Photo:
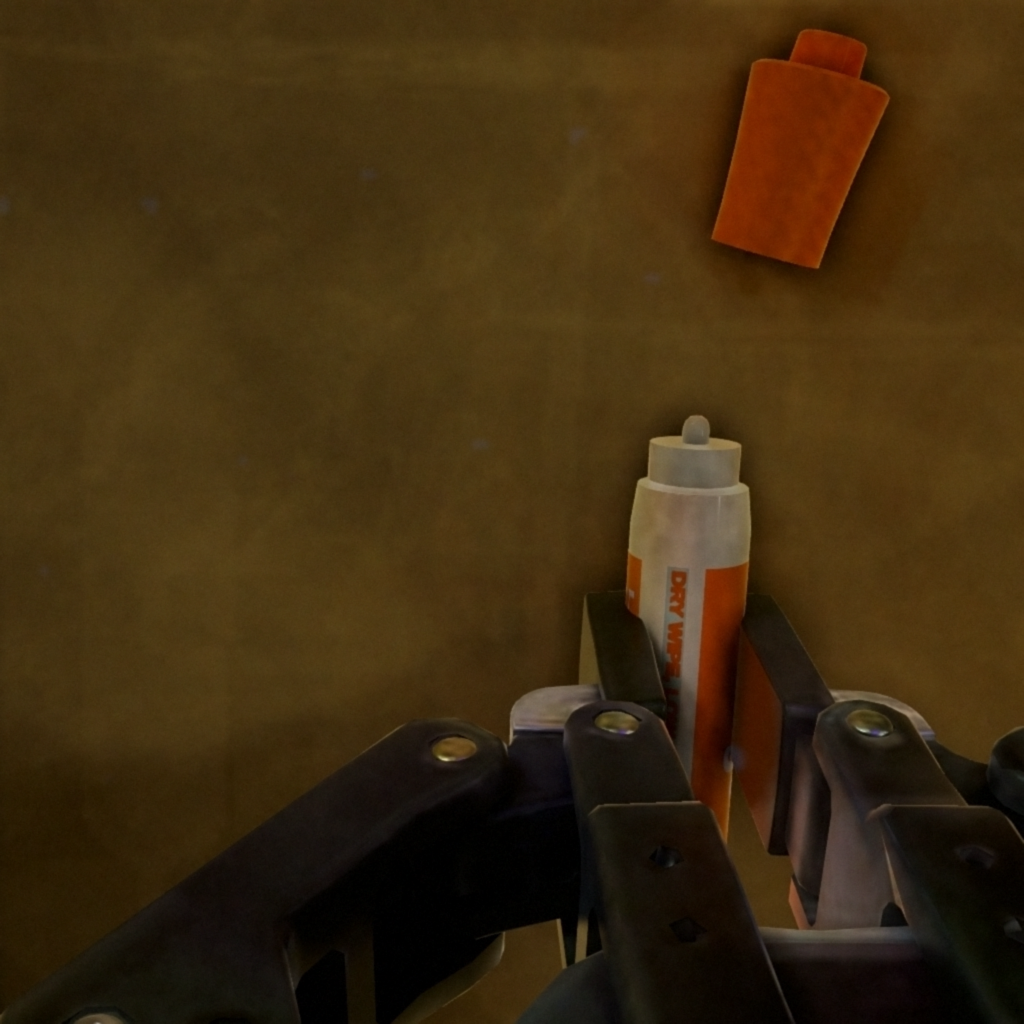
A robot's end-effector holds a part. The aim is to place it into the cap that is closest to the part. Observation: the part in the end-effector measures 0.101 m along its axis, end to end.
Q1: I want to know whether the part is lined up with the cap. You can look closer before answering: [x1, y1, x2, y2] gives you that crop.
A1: [390, 140, 1010, 760]
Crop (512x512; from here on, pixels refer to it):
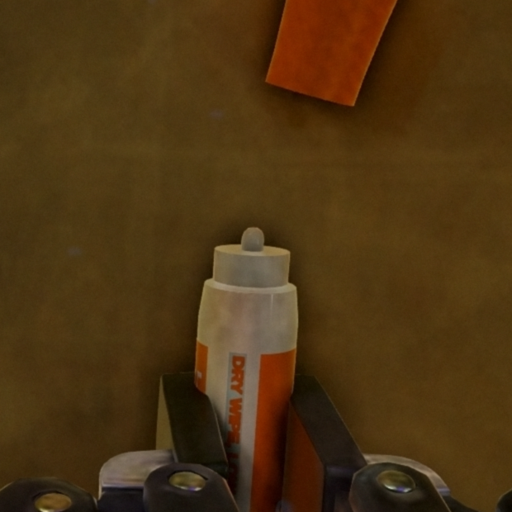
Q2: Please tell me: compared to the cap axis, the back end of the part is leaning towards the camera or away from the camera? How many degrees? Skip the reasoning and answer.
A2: 3° towards
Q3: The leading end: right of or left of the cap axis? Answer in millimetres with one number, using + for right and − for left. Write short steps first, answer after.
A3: Leading end at (253, 227), cap at (309, 93)
Gap along the axis ≈ 23.1 mm
Pushed straight in, it lands at (297, 92)
Its miss has a component of 12.0 px left
Scale that way ≈ 6.09 px/mm
Offset = 12.0 / 6.09 = 2.0 mm
Answer: -2.0
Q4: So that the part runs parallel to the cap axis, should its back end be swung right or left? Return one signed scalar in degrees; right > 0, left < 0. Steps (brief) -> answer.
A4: Leading end at (253, 227)
30 mm back along its center line: (242, 396)
If it were straight, that would be at (203, 385)
The difference has a component of 40.6 px right
At about 5.68 px/mm, that's 40.6 / 5.68 = 7.1 mm
Its back end leans asin(7.1 / 30) = 14° that way, so its leading end points left
Answer: -14
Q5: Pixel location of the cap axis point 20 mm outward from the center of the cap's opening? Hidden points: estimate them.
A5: (272, 205)
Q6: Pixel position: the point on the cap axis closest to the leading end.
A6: (267, 221)
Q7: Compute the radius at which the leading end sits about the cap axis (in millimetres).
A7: 8.8
